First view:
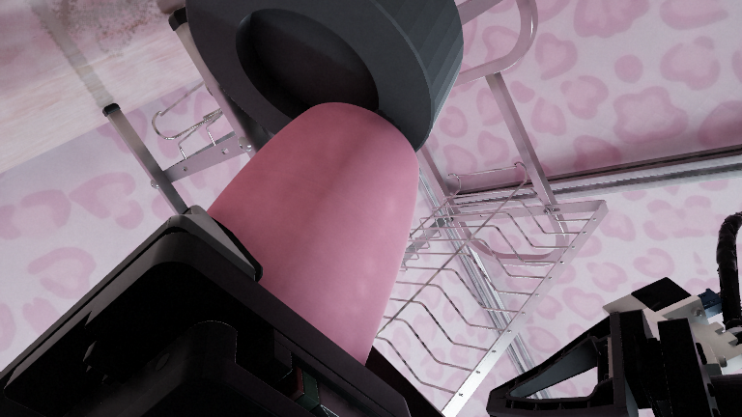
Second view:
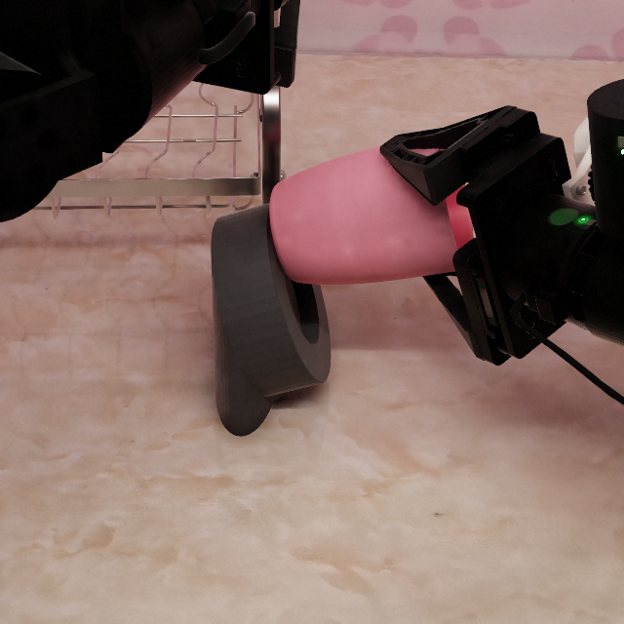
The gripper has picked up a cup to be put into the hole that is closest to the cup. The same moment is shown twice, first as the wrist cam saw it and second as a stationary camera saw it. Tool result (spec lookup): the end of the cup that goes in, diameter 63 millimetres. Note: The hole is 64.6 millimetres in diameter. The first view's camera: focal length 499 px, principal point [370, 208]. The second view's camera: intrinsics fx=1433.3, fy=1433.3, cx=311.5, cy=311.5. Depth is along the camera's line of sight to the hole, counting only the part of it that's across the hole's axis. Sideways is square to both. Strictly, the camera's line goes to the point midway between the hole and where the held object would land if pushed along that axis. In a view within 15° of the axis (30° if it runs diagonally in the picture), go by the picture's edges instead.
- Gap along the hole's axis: 3.6 mm
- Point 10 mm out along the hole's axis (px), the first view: [294, 95]
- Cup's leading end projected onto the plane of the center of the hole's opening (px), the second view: [278, 235]
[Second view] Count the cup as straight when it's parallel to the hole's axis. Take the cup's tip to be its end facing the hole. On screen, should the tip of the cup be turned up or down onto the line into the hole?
down
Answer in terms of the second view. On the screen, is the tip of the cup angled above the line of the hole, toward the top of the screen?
Yes
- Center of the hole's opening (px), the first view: [306, 78]
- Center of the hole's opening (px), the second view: [301, 291]
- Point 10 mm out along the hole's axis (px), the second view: [317, 287]
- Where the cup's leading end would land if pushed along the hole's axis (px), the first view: [362, 143]
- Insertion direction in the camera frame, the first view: [0.40, -0.79, 0.46]
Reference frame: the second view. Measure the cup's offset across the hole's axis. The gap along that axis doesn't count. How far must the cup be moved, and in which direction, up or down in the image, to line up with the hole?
35.1 mm down
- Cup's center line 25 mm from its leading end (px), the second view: [325, 225]
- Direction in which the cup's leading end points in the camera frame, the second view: [-0.95, 0.17, 0.27]
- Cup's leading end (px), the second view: [284, 233]
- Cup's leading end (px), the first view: [359, 149]
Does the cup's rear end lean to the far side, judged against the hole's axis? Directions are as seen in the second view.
No
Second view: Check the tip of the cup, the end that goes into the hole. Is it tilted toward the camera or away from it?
Away from it
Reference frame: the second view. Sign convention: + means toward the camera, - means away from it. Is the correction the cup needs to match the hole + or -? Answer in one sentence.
The correction is -.
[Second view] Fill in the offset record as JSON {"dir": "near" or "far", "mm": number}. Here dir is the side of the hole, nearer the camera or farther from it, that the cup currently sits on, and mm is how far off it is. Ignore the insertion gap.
{"dir": "near", "mm": 17.2}
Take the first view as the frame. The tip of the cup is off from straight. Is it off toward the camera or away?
away
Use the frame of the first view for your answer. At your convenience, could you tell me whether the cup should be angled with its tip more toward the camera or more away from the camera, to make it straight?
Toward
